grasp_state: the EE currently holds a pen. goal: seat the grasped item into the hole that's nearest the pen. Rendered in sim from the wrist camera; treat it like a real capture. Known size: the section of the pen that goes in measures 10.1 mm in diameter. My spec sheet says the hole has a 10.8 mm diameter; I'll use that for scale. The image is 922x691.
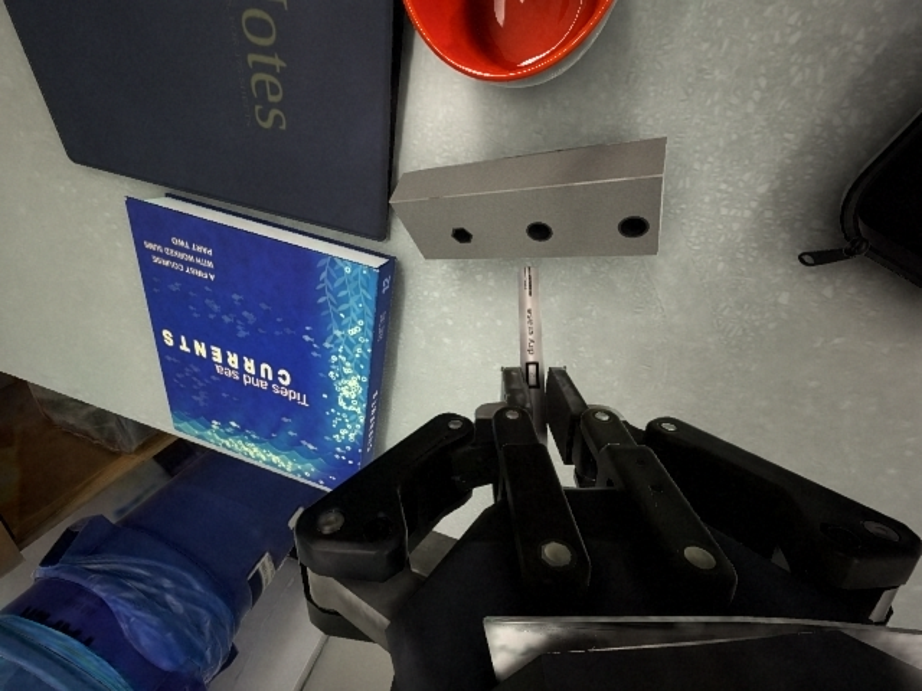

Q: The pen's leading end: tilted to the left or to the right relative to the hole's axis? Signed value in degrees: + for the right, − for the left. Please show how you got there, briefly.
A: Leading end at (528, 271)
50 mm back along its center line: (532, 371)
If it were straight, that would be at (503, 363)
The difference has a component of 30.6 px to the right
At about 2.35 px/mm, that's 30.6 / 2.35 = 13.0 mm
Its tail end leans asin(13.0 / 50) = 15° that way, so its leading end points to the left
Answer: -15
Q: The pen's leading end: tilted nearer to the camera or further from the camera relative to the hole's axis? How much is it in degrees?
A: Nearer, 5 degrees
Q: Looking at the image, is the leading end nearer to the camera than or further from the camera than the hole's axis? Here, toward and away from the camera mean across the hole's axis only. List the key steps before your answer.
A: Leading end at (528, 271), hole at (539, 231)
Gap along the axis ≈ 24.0 mm
Pushed straight in, it lands at (538, 234)
Its miss has a component of 2.6 px further from the camera
Scale that way ≈ 1.42 px/mm
Offset = 2.6 / 1.42 = 1.8 mm
Answer: Further
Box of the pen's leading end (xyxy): [517, 265, 538, 277]
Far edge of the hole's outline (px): (537, 239)
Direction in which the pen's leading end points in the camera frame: [0.02, -0.93, 0.36]
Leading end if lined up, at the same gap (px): (529, 269)
